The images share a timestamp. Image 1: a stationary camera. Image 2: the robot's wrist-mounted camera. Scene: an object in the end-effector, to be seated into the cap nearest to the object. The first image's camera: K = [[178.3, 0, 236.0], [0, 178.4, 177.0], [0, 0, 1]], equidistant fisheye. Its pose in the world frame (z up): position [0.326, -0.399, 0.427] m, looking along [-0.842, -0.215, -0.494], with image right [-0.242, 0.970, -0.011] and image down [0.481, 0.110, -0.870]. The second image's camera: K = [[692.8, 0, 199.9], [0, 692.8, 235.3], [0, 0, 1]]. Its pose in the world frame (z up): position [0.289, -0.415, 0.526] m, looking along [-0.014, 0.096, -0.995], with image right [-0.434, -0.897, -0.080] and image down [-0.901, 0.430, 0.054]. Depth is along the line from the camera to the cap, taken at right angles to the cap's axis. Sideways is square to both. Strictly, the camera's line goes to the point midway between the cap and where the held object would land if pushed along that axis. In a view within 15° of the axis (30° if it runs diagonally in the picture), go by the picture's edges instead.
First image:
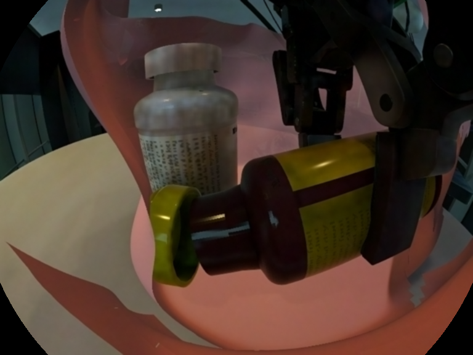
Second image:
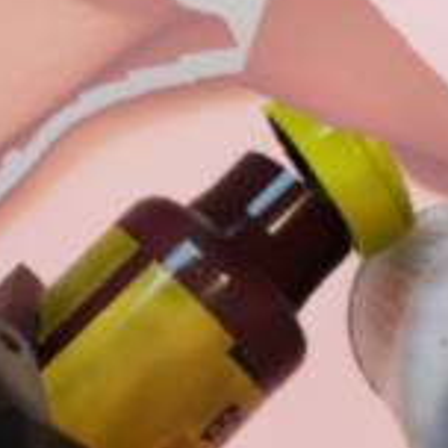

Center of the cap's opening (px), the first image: (191, 237)
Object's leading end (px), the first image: (205, 236)
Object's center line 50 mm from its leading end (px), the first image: (328, 204)
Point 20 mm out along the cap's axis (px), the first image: (243, 242)
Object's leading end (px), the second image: (296, 204)
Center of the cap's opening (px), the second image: (312, 184)
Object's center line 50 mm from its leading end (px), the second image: (129, 372)
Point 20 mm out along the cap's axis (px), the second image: (234, 235)
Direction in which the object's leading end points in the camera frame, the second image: [0.71, -0.70, 0.13]
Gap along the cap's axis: 5.3 mm
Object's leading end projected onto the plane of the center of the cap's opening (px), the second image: (317, 190)
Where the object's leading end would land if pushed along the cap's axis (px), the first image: (192, 234)
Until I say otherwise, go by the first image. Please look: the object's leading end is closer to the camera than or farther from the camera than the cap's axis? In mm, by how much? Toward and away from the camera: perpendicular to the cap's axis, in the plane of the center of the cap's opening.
Farther, 1.2 mm
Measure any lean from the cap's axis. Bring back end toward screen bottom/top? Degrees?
Toward screen bottom, 17°
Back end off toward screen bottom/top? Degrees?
Toward screen top, 17°
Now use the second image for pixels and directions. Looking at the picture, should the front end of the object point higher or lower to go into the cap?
lower
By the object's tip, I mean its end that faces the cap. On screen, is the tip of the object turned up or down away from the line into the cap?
up
